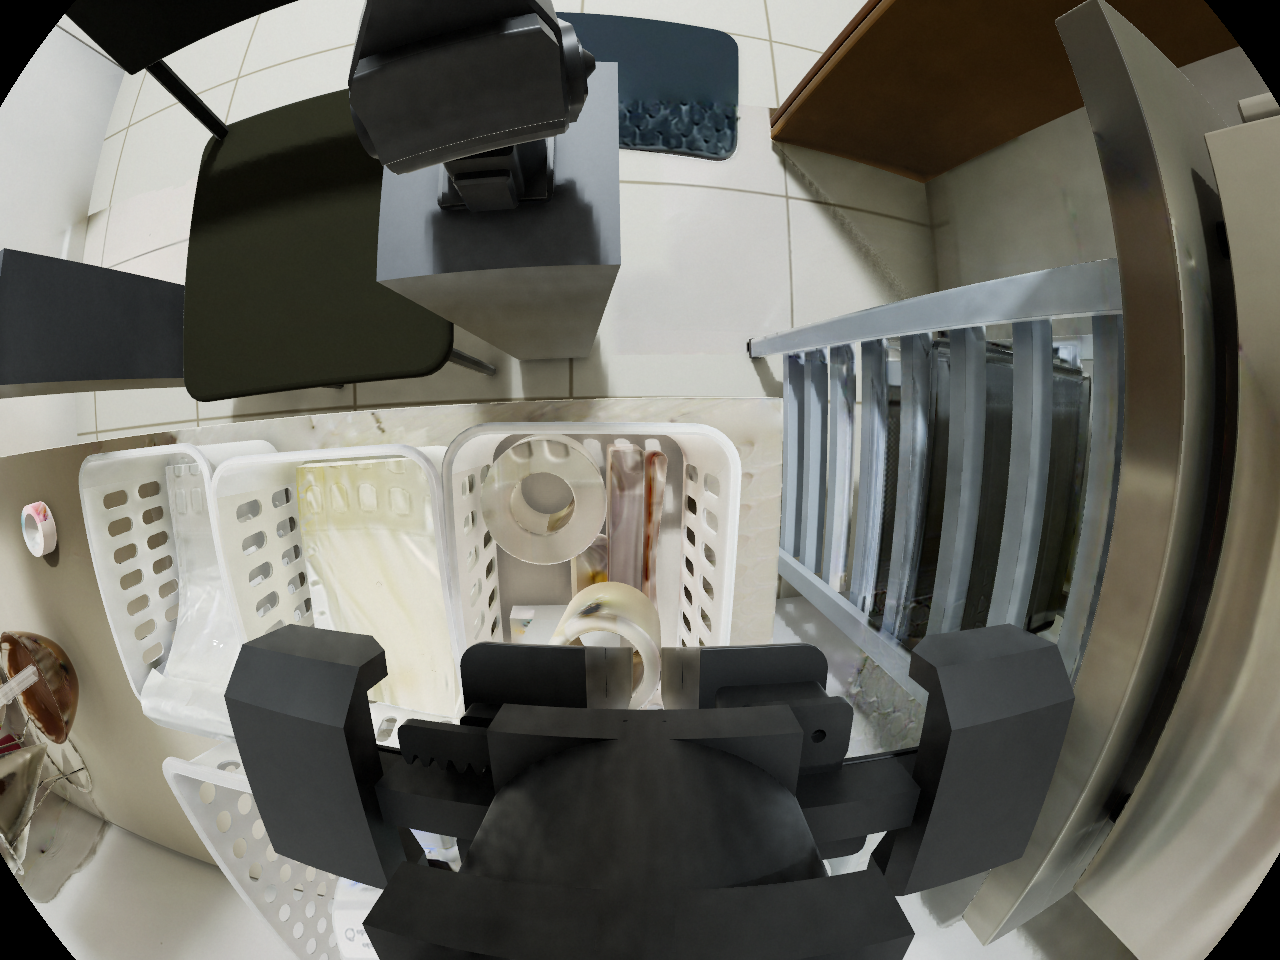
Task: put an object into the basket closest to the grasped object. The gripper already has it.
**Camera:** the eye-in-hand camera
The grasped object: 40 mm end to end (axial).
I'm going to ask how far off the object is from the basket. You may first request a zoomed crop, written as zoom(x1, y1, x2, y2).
zoom(320, 380, 900, 960)
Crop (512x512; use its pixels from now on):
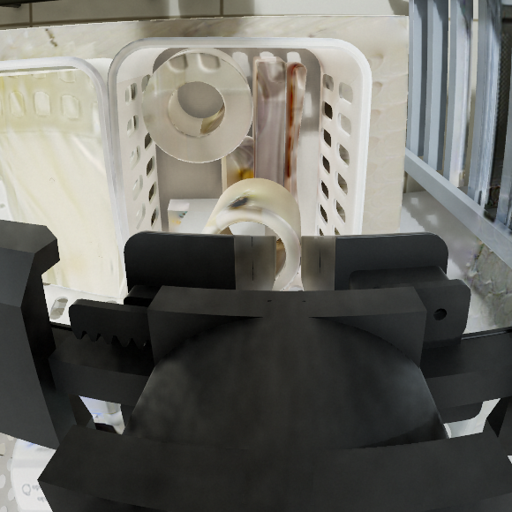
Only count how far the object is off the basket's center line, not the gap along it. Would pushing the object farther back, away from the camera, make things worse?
Yes
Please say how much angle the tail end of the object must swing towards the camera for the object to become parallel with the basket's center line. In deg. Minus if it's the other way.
-6
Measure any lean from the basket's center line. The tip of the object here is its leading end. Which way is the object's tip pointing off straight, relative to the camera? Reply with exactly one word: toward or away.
away
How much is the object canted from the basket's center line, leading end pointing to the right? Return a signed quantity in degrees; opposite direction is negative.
8
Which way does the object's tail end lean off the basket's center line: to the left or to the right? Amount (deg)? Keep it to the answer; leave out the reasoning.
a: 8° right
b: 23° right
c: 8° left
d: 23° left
c
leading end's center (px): (257, 219)
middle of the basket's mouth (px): (241, 207)
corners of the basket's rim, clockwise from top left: (113, 47), (366, 48), (346, 321), (141, 328)
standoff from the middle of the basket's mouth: 10.8 mm
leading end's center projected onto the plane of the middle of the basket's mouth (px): (255, 209)
